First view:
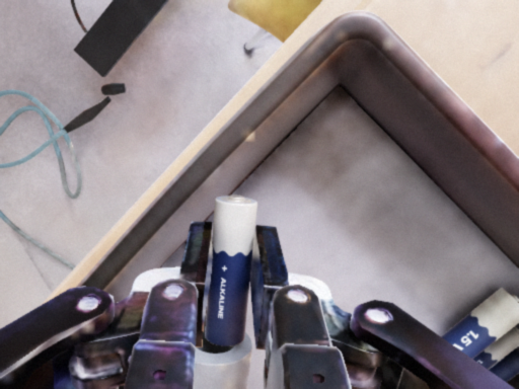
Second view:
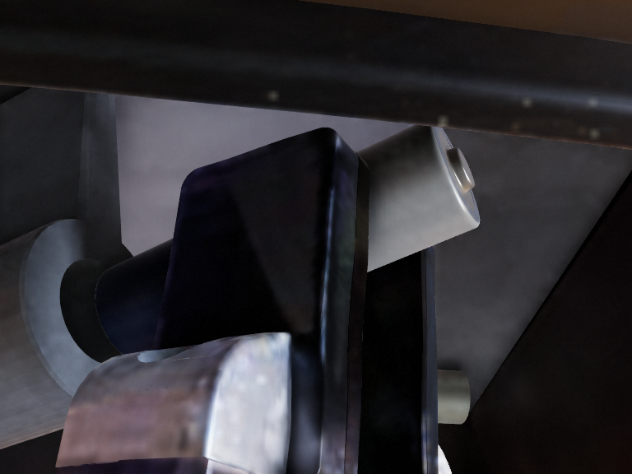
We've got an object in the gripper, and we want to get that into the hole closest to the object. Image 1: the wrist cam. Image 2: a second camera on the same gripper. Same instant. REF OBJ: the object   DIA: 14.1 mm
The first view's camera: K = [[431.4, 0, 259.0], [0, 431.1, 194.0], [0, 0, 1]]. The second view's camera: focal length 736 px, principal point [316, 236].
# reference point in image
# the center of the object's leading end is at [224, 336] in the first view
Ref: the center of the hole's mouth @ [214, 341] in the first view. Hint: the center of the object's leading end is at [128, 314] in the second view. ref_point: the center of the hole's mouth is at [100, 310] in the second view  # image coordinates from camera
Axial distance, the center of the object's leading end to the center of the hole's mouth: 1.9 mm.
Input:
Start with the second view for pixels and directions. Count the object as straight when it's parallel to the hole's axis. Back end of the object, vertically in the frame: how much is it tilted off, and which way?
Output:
2°, up
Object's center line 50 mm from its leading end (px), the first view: [236, 197]
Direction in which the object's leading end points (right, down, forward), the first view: [-0.09, 0.98, 0.16]
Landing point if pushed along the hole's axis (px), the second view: [118, 318]
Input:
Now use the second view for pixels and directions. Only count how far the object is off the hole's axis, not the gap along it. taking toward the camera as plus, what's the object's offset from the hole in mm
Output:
-3.0 mm
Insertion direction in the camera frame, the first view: [-0.10, 0.97, 0.21]
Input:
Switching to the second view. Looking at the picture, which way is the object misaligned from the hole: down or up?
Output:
Down
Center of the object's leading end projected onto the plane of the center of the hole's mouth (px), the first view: [224, 341]
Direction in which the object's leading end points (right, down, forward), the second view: [-0.87, 0.38, 0.33]
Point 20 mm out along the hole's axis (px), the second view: [222, 263]
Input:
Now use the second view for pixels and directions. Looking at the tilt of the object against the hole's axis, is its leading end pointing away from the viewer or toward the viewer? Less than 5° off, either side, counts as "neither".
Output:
neither
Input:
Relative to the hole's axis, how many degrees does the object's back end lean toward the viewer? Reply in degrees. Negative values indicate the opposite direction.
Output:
-1
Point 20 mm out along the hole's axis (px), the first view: [218, 288]
